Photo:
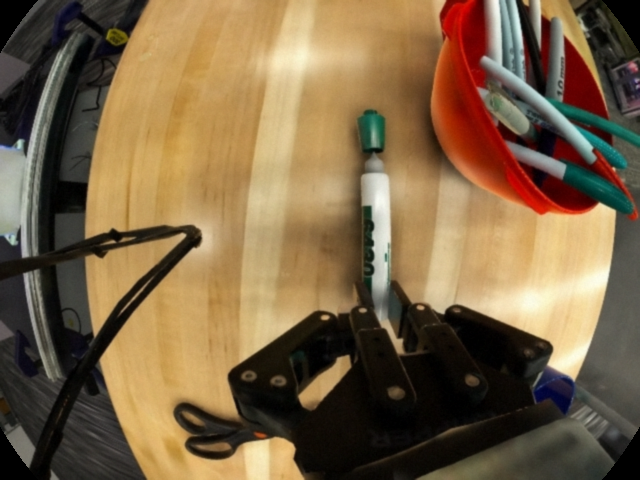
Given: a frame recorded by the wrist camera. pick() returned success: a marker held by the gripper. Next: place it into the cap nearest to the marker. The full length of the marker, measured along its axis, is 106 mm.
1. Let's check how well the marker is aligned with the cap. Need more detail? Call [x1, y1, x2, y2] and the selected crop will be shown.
[340, 140, 440, 240]
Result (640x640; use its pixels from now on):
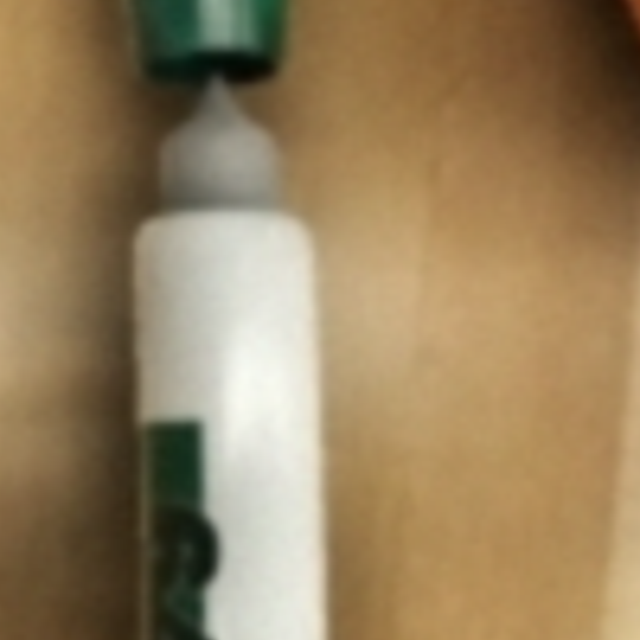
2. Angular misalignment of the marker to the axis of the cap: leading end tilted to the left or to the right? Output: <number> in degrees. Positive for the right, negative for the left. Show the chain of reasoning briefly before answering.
Leading end at (215, 77)
50 mm back along its center line: (232, 583)
If it were straight, that would be at (232, 583)
The difference has a component of 0.7 px to the right
At about 10.25 px/mm, that's 0.7 / 10.25 = 0.1 mm
Its back end leans asin(0.1 / 50) = 0° that way
Answer: 0
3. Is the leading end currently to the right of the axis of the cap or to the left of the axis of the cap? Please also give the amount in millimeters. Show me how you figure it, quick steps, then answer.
Leading end at (215, 77), cap at (210, 70)
Gap along the axis ≈ 1.3 mm
Pushed straight in, it lands at (215, 64)
Its miss has a component of 4.8 px to the right
Scale that way ≈ 10.02 px/mm
Offset = 4.8 / 10.02 = 0.5 mm
Answer: 0.5 mm right
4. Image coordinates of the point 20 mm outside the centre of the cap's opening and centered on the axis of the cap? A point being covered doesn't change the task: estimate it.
(219, 265)
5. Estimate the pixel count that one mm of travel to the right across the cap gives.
10.0
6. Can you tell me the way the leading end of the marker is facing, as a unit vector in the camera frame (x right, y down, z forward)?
[-0.02, -1.00, -0.07]
